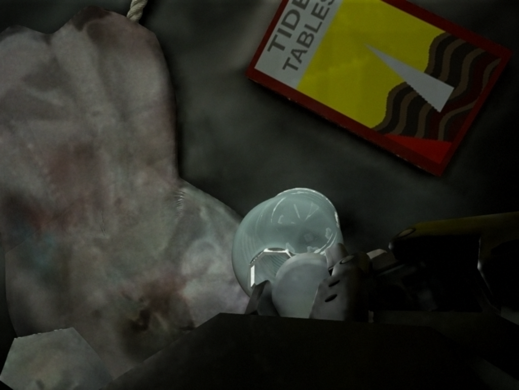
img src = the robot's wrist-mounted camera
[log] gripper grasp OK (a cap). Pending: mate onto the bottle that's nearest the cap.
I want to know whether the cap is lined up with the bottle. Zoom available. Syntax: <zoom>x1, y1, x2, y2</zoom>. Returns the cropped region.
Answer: <zoom>190, 160, 390, 360</zoom>
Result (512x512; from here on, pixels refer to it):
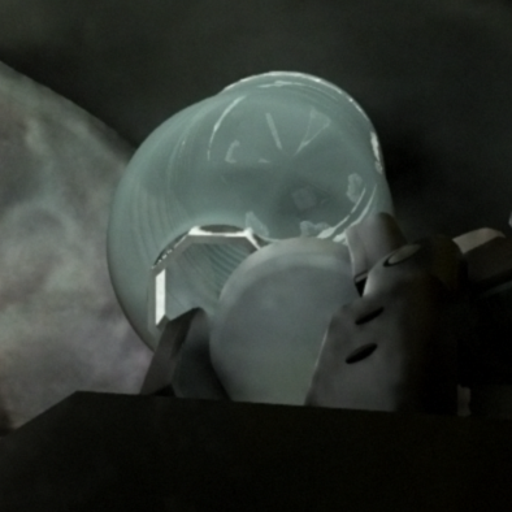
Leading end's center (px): [307, 327]
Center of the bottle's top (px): [216, 304]
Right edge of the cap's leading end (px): [402, 330]
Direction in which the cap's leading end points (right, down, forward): [0.12, -0.09, 0.99]
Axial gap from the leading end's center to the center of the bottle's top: 4 mm
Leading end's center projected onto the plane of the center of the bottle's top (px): [308, 320]
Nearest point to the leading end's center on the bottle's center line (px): [213, 310]
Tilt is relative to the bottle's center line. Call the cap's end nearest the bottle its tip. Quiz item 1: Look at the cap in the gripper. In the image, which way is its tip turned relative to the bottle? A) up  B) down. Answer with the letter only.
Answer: A
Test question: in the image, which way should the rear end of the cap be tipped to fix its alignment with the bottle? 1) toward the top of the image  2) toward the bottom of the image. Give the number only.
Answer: 1
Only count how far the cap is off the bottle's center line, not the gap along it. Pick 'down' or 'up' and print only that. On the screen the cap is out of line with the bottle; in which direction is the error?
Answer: down
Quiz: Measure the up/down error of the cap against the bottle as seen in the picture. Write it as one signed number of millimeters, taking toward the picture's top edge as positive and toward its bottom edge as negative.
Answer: -2 mm
